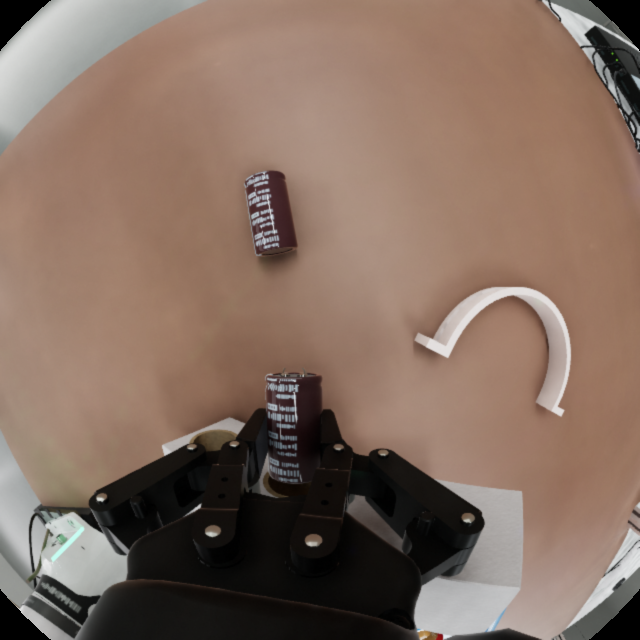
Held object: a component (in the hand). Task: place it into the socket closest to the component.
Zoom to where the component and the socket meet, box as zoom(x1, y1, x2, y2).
zoom(210, 320, 430, 540)
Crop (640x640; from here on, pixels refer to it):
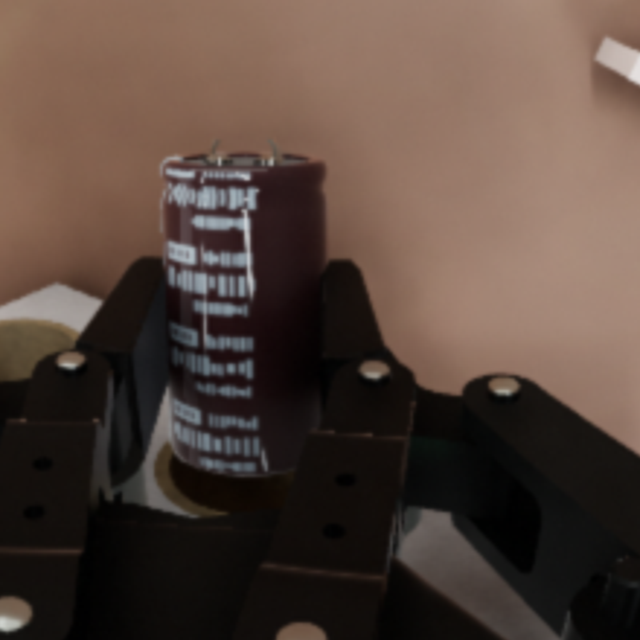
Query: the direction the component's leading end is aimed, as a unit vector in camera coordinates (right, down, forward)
[0.01, 1.00, -0.10]
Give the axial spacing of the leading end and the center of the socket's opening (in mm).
5.2 mm
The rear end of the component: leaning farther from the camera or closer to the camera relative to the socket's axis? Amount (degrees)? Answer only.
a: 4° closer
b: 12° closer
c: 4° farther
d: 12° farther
d
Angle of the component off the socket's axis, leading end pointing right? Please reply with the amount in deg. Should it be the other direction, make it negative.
-1
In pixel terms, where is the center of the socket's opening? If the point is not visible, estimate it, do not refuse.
(250, 463)
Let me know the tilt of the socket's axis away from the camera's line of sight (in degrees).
52°
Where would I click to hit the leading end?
(250, 445)
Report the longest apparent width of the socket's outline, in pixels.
163 px
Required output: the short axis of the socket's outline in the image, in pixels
94 px
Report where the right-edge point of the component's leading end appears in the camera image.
(328, 442)
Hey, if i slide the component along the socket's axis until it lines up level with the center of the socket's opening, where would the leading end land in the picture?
(251, 464)
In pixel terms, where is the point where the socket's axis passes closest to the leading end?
(249, 444)
